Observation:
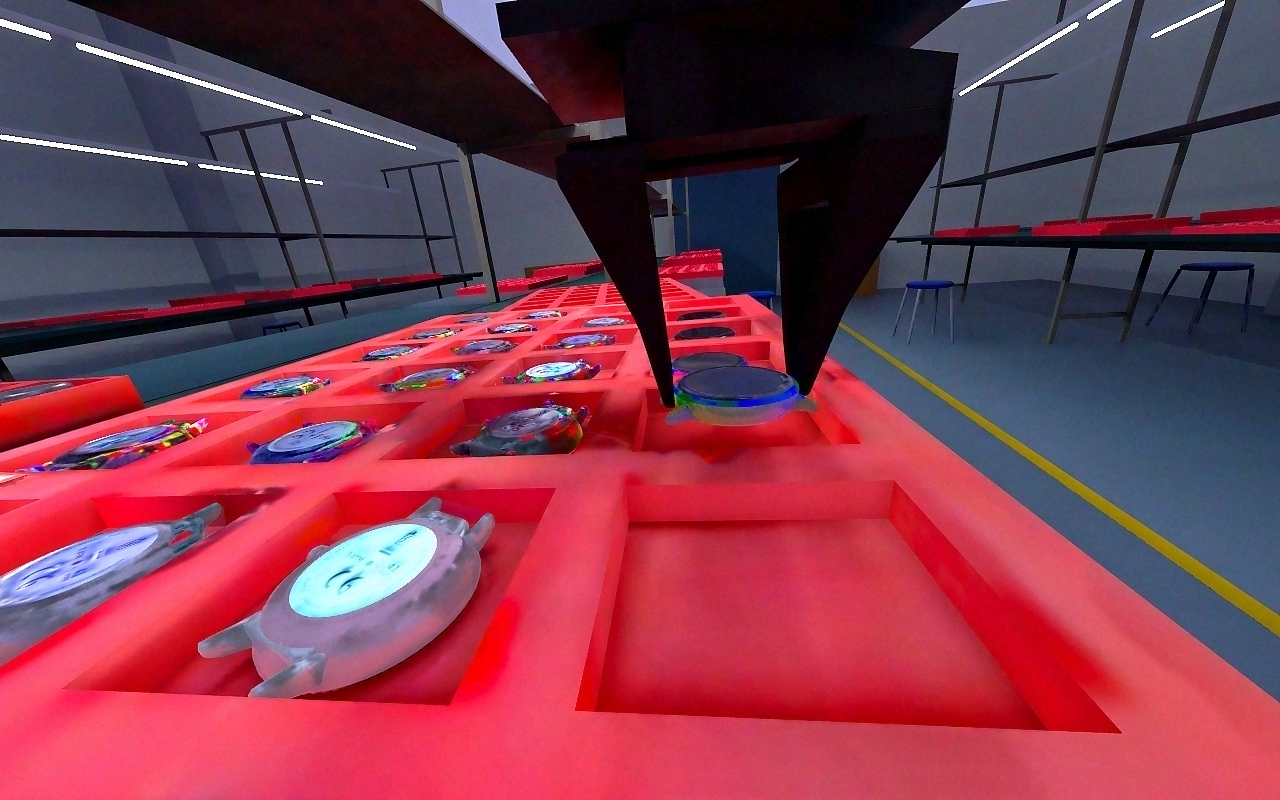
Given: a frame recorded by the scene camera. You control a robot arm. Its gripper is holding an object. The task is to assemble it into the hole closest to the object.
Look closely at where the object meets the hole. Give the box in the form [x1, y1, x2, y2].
[590, 230, 1010, 650]
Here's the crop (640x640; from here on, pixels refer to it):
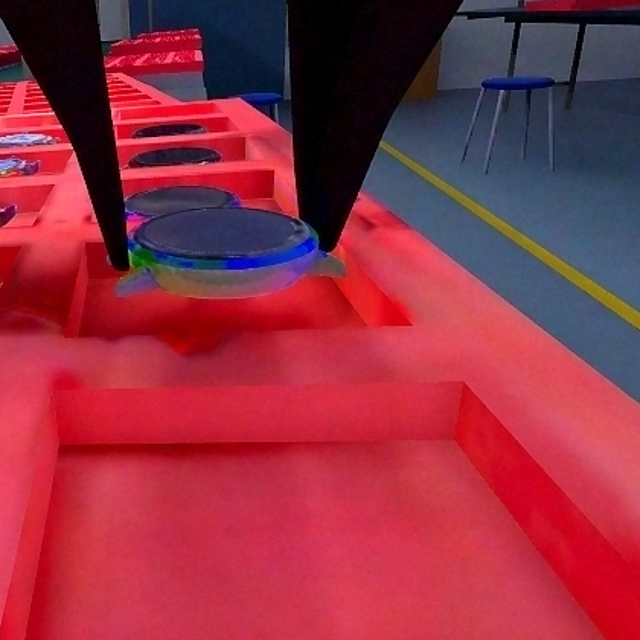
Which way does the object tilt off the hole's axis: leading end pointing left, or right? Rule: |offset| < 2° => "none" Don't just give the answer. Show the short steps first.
Leading end at [218, 273]
10 mm back along its center line: [218, 233]
If it were straight, that would be at [218, 233]
The difference has a component of 0.1 px left
At about 4.49 px/mm, that's 0.1 / 4.49 = 0.0 mm
Its back end leans asin(0.0 / 10) = 0° that way
So: none
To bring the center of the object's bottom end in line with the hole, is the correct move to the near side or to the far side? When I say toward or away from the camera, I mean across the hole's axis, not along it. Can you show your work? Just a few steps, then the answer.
Leading end at [218, 273], hole at [215, 276]
Gap along the axis ≈ 1.9 mm
Pushed straight in, it lands at [218, 281]
Its miss has a component of 5.2 px to the near side
Scale that way ≈ 1.62 px/mm
Offset = 5.2 / 1.62 = 3.2 mm
So: Far side
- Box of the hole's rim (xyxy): [62, 230, 415, 338]
